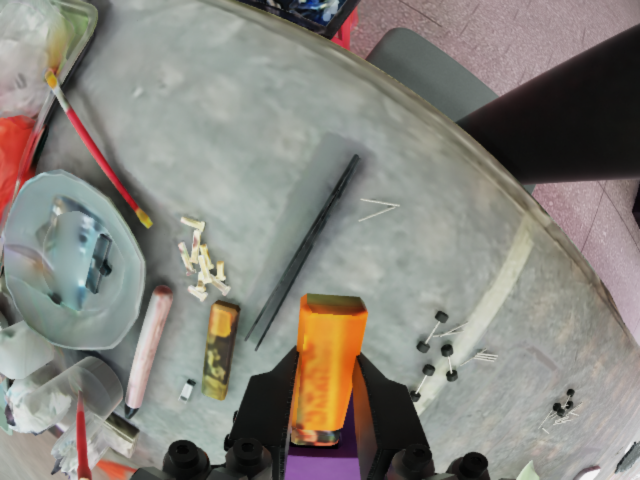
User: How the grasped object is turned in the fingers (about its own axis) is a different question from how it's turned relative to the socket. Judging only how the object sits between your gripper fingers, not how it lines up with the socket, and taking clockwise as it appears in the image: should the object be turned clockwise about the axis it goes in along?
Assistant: Yes
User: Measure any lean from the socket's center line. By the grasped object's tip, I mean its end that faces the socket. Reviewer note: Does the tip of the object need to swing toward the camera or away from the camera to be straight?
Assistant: The tip needs to swing 10° toward the camera.
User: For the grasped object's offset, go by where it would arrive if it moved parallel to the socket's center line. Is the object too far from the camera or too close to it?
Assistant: Too close to the camera, by 2.4 mm.
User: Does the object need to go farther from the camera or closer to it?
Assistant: Farther from the camera, by 2.4 mm.
